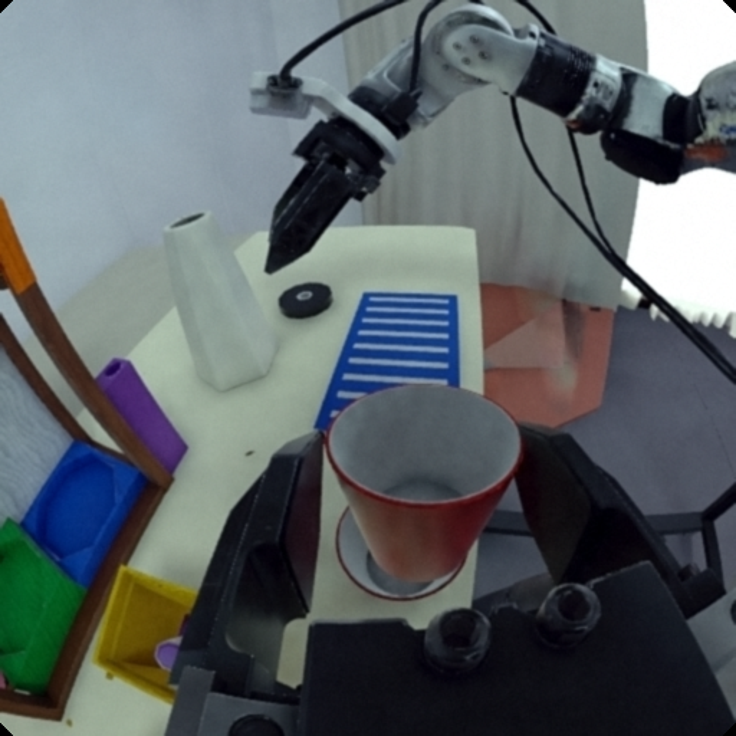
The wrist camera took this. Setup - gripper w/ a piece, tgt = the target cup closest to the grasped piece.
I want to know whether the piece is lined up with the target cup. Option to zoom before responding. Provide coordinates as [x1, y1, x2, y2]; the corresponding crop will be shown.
[260, 340, 620, 700]
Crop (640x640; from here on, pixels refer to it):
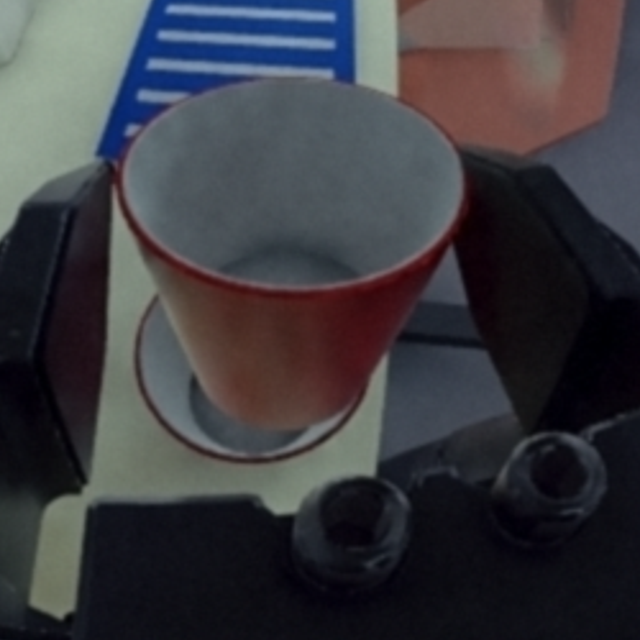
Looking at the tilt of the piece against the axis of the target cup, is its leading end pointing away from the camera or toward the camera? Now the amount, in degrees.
16 deg toward
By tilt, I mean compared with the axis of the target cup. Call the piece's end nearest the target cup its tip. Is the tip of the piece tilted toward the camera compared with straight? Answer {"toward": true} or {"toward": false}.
{"toward": true}
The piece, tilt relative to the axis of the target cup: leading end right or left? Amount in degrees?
0 deg
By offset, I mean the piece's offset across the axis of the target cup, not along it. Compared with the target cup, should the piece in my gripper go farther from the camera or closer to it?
It should go farther from the camera.
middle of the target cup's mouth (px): [254, 347]
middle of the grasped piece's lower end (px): [283, 357]
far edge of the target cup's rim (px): [258, 251]
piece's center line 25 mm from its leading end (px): [288, 275]
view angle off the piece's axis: 36 deg
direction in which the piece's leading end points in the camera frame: [0.06, 0.90, 0.44]
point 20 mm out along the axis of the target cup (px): [253, 313]
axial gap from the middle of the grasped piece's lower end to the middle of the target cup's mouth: 12 mm
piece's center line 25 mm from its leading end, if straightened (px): [287, 309]
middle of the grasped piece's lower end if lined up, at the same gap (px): [253, 328]
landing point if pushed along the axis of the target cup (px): [281, 374]
